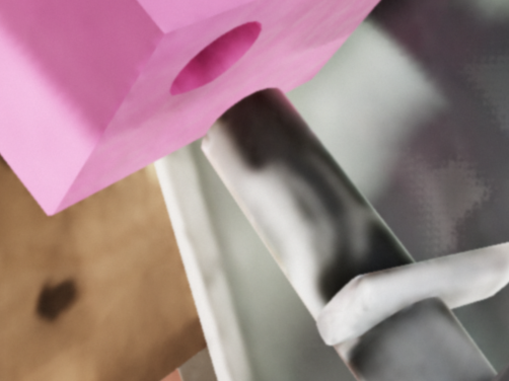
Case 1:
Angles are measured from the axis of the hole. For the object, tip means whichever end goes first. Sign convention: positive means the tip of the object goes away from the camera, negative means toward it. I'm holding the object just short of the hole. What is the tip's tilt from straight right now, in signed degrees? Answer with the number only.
11.7
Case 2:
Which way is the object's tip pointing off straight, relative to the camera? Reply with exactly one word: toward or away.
away
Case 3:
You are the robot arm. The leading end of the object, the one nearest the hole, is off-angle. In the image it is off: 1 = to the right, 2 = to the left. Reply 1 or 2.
1
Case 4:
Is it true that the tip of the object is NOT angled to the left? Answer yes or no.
yes
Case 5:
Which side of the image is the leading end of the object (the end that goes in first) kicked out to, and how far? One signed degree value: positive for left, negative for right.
-2.3°
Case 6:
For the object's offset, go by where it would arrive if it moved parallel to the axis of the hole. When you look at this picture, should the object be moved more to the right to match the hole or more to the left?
right
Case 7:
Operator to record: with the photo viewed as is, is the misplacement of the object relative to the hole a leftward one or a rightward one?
Leftward
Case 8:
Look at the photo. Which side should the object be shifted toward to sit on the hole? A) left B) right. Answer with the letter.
B
